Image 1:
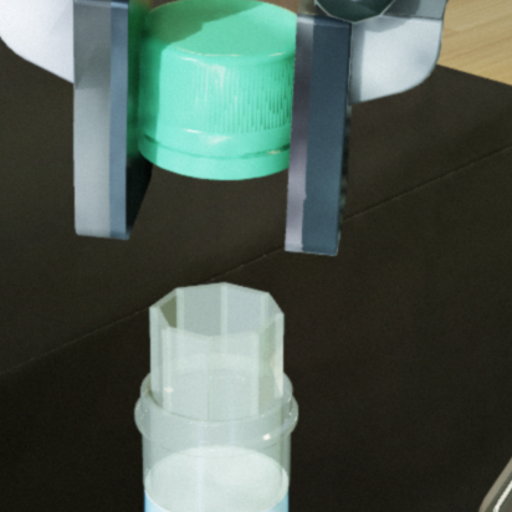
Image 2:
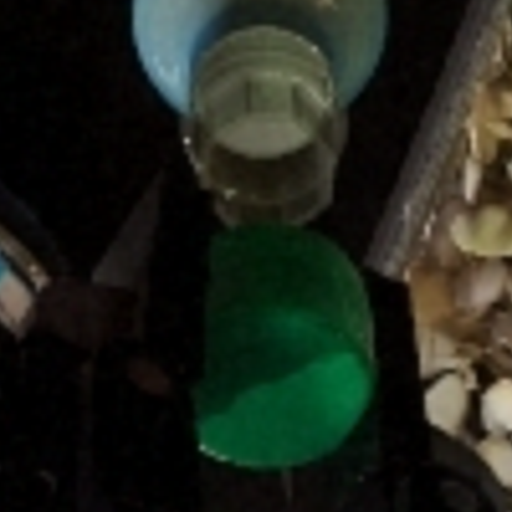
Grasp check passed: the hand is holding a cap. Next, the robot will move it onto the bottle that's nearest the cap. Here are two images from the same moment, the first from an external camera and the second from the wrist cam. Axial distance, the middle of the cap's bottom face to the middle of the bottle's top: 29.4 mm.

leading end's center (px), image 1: [221, 142]
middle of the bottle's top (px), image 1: [216, 310]
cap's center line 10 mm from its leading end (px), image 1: [223, 80]
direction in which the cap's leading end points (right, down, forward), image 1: [-0.07, 0.87, 0.48]
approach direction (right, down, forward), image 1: [-0.03, 0.91, 0.42]
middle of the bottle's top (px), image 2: [266, 175]
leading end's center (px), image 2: [265, 303]
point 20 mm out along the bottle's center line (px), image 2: [270, 240]
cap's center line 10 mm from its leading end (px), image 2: [267, 350]
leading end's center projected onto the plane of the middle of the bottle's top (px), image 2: [261, 200]
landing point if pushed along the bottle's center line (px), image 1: [221, 322]
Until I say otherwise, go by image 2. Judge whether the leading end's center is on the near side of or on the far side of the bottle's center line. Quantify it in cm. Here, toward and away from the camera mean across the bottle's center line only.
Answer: far side, 0.41 cm
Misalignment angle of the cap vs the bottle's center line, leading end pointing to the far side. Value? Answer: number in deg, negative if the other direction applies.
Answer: -5
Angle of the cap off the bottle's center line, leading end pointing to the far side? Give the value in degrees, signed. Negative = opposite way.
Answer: -5
